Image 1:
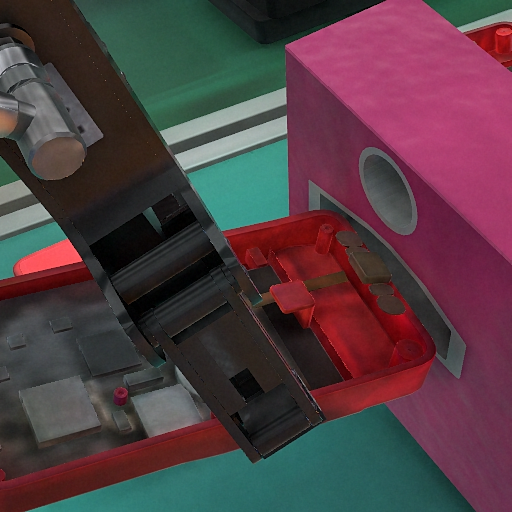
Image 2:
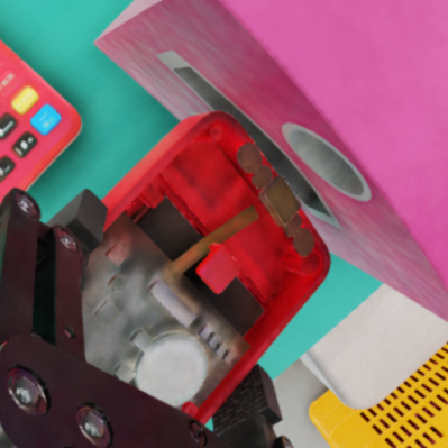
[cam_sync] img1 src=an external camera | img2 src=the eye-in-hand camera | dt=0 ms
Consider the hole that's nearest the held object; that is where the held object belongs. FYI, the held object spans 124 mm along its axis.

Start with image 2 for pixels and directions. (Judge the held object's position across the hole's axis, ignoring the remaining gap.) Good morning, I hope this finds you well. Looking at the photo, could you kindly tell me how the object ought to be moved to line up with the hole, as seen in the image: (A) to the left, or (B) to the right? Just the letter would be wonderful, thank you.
A

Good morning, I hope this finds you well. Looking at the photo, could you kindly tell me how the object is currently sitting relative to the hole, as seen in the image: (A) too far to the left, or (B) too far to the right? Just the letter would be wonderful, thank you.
B

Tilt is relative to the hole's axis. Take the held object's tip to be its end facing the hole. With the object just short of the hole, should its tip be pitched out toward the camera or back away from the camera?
Out toward the camera

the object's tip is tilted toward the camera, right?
no

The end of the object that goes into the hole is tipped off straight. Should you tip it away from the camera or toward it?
toward
